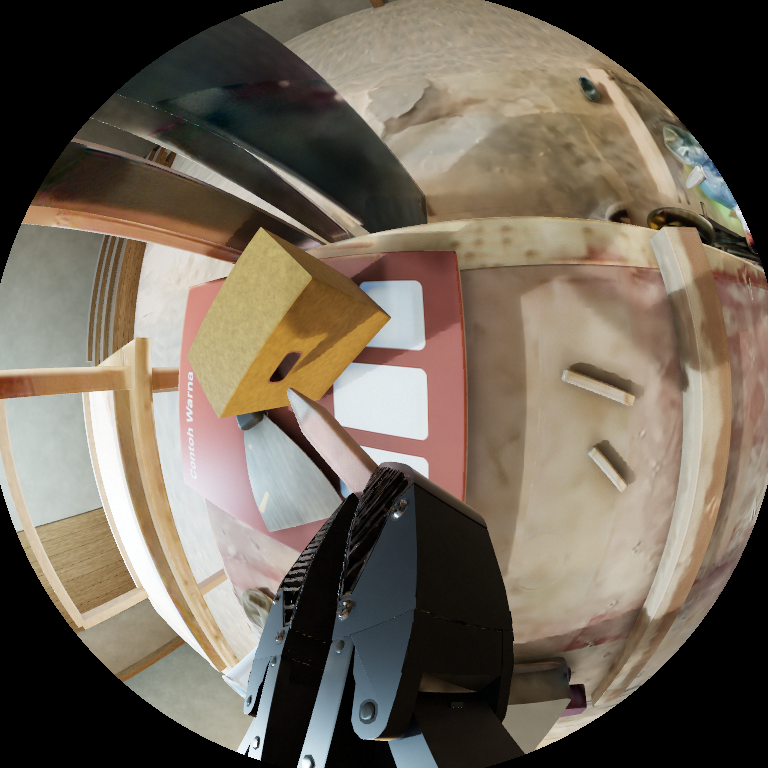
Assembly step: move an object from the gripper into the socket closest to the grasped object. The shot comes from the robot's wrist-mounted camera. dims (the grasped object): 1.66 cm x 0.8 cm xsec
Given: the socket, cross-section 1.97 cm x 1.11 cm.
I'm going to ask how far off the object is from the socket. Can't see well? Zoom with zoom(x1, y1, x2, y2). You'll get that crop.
zoom(200, 330, 390, 520)
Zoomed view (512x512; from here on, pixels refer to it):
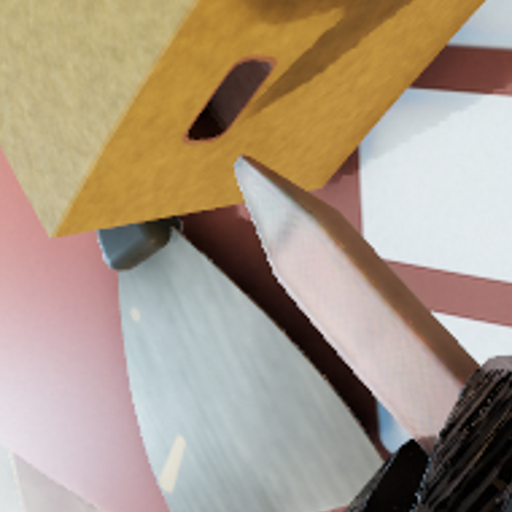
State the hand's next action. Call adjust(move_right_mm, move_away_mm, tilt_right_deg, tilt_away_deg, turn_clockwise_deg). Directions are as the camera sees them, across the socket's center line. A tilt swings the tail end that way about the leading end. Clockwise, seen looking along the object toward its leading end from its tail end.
adjust(5.1, -8.1, -1, 6, 2)
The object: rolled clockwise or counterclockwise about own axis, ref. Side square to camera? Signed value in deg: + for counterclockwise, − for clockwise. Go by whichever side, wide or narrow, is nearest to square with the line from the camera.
35
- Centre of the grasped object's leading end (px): (238, 159)
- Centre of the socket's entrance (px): (229, 101)
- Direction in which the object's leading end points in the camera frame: [-0.68, -0.67, 0.29]
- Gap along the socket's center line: 7 mm
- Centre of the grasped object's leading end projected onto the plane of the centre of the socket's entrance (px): (219, 133)
